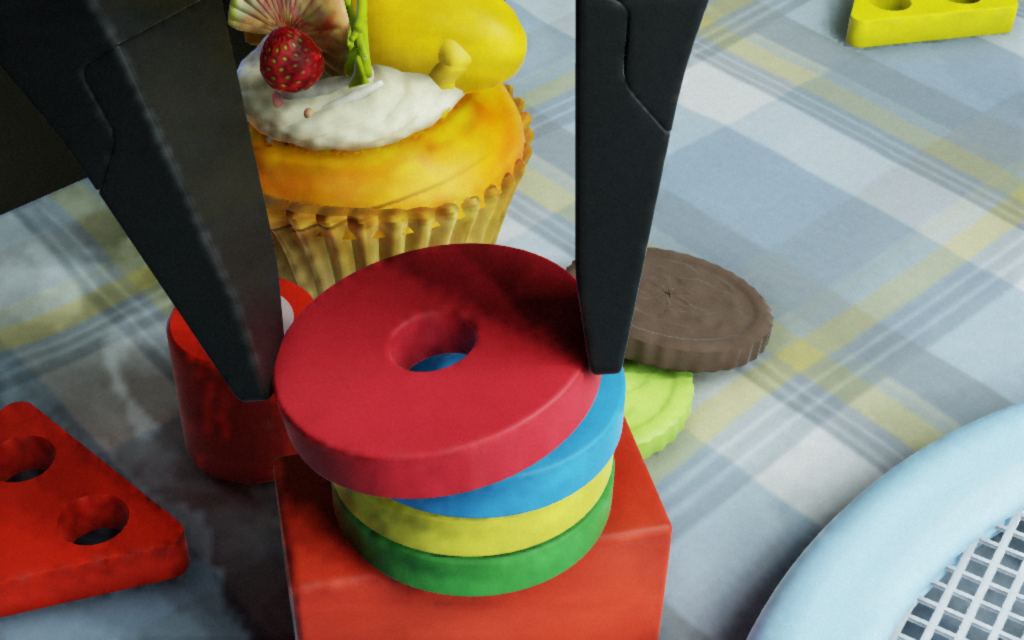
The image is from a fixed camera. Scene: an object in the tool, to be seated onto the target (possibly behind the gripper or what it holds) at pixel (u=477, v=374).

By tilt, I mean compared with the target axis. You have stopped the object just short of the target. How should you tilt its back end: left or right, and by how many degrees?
Right, 11°

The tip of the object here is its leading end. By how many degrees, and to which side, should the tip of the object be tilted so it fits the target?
11° to the left

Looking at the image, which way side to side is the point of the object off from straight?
Right

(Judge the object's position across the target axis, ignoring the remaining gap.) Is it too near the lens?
Yes

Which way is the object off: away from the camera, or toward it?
toward

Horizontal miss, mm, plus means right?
-5 mm

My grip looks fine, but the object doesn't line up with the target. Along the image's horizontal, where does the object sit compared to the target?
To the left of it.

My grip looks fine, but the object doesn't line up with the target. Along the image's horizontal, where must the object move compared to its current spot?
To the right of it.
